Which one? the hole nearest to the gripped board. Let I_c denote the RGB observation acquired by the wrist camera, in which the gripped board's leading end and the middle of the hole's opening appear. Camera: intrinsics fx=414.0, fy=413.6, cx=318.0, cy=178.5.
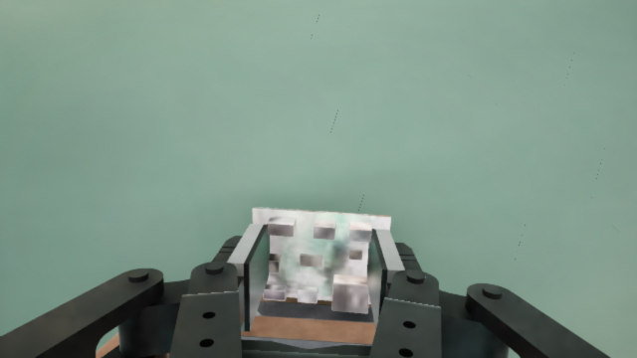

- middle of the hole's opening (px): [317, 311]
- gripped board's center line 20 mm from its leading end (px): [318, 259]
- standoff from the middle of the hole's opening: 2 mm
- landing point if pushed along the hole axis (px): [317, 308]
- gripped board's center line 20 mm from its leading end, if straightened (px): [318, 255]
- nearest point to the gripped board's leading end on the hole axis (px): [317, 307]
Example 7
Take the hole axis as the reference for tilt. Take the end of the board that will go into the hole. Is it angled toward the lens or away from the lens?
Away from the lens
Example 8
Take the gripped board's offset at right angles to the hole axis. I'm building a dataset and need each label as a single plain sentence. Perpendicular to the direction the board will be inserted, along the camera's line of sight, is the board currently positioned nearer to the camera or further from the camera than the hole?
It is positioned further from the camera.
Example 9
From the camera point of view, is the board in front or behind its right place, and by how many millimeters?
Behind, 2 mm
